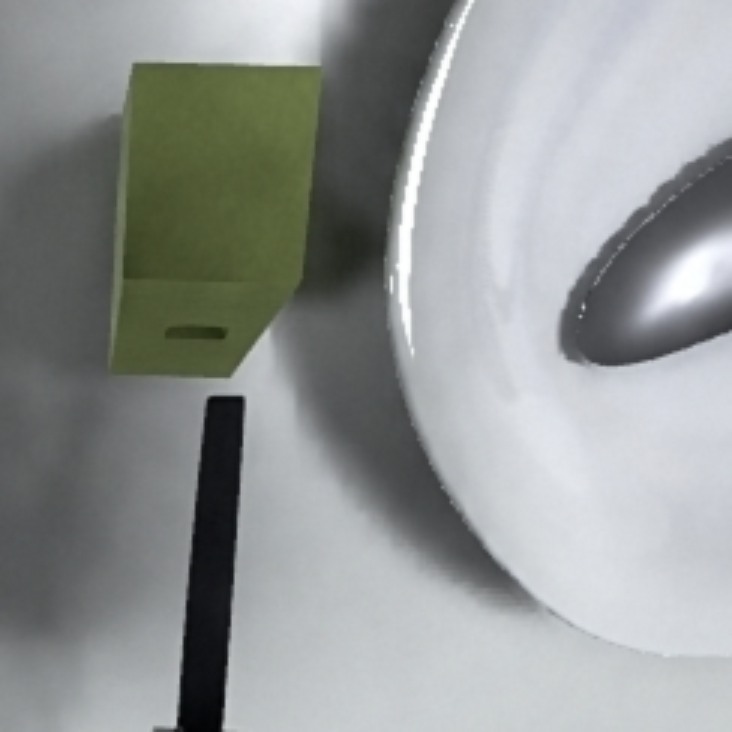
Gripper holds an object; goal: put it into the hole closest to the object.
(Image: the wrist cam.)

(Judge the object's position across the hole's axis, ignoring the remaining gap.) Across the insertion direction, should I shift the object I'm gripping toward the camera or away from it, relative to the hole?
I should shift it toward the camera.
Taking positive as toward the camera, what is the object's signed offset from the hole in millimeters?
-3.5 mm
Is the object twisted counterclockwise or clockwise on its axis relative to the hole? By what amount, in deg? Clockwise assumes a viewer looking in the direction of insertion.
Unclear from this view: probably between 6.0° counterclockwise and 39.0° counterclockwise. I'd look again from closer, or from another side.
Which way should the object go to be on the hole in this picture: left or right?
left
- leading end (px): [226, 395]
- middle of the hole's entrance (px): [196, 332]
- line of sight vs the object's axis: 76.1°
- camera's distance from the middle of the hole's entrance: 16.9 cm
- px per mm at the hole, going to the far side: 1.7
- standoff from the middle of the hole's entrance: 11.8 mm
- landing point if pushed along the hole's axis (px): [230, 337]
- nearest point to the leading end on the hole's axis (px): [192, 391]
